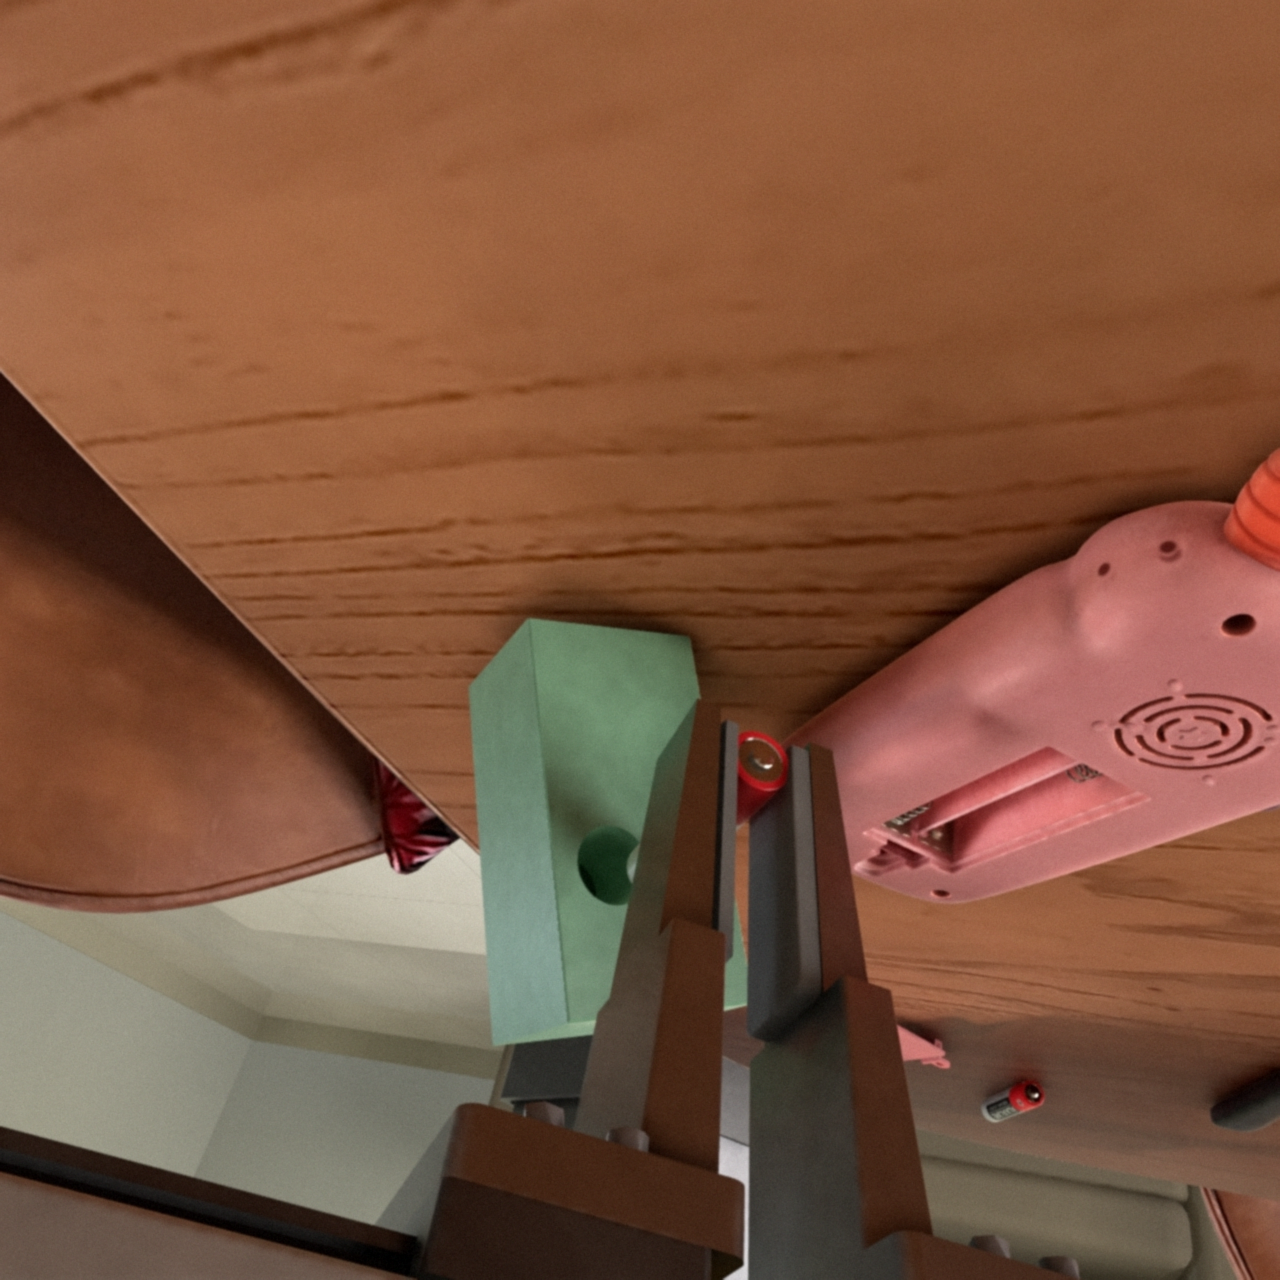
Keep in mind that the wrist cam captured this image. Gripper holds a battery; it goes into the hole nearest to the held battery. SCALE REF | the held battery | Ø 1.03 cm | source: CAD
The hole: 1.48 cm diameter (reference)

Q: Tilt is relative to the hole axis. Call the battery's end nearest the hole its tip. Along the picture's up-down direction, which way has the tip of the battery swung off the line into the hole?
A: Downward
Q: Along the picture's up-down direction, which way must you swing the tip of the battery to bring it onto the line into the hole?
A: Upward
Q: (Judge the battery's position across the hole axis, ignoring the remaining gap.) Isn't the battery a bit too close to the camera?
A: No
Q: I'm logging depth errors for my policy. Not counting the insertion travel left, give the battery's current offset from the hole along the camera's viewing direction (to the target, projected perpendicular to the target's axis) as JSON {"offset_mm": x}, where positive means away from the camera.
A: {"offset_mm": 4.4}
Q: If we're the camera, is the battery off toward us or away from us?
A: away from us
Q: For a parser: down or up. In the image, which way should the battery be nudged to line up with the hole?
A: up
